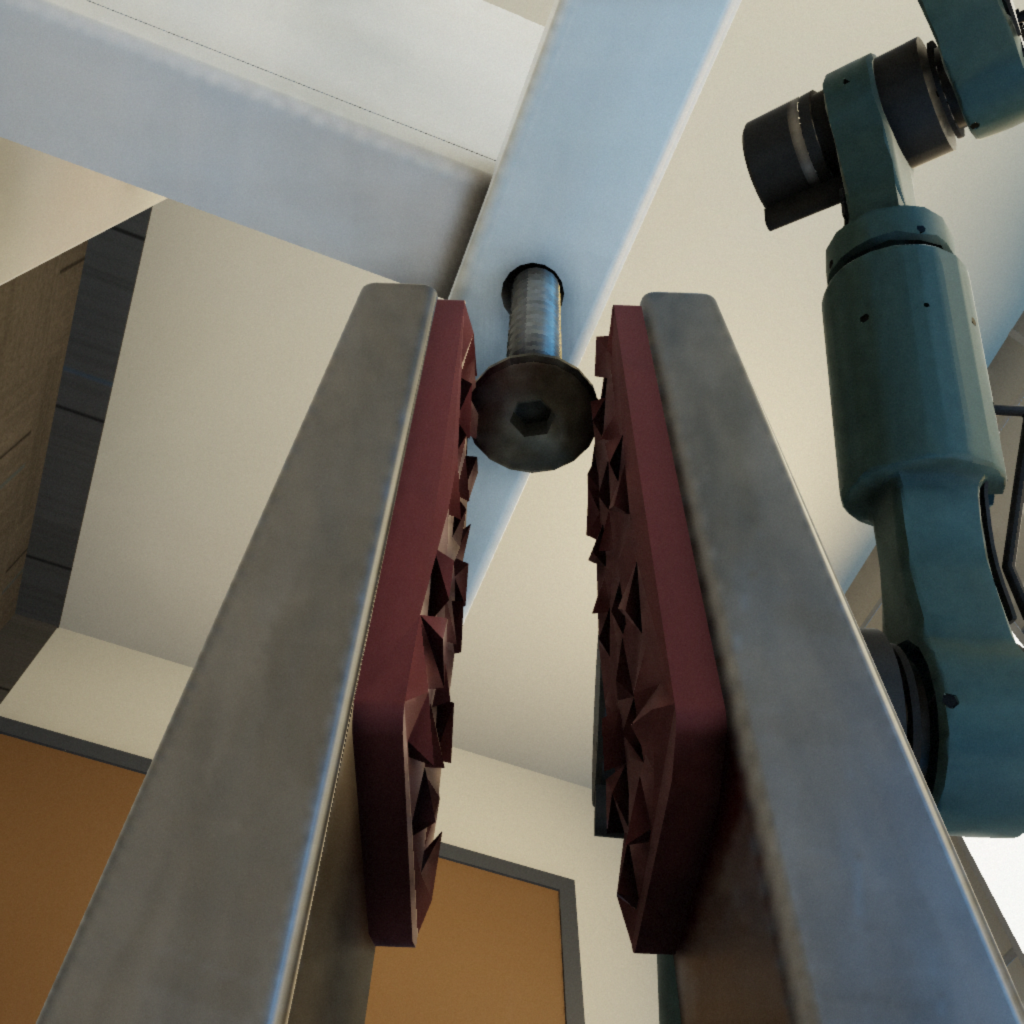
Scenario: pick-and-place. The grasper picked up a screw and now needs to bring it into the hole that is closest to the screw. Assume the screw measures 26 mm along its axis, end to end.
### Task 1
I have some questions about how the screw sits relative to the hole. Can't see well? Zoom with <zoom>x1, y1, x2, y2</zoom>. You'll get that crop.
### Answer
<zoom>420, 160, 700, 440</zoom>
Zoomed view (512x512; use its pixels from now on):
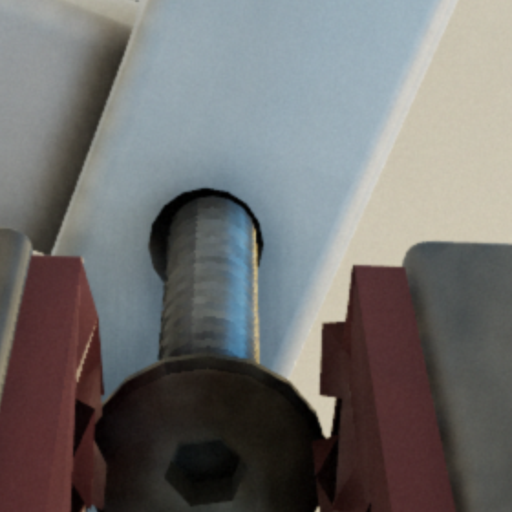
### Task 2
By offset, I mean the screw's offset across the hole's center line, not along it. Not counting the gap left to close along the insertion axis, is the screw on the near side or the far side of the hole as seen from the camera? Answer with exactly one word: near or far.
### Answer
near
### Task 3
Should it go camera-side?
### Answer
No.
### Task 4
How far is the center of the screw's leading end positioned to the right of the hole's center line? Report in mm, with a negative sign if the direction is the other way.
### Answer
0.3
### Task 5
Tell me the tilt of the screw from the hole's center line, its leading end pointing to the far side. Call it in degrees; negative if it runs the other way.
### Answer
-6
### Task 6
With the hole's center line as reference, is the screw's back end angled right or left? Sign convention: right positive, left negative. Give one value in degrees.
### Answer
-1
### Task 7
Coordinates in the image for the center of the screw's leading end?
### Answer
[211, 234]
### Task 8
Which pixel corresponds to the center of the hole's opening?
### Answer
[205, 245]
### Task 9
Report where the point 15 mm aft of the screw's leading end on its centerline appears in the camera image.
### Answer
[208, 358]
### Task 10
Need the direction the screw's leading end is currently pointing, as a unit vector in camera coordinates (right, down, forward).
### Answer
[0.03, -0.58, 0.82]
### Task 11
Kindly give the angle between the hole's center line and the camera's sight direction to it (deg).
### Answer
16
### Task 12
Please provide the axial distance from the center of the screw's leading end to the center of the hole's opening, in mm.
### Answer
3.2
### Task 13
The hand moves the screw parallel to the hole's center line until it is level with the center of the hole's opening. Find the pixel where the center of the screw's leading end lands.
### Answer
[211, 218]
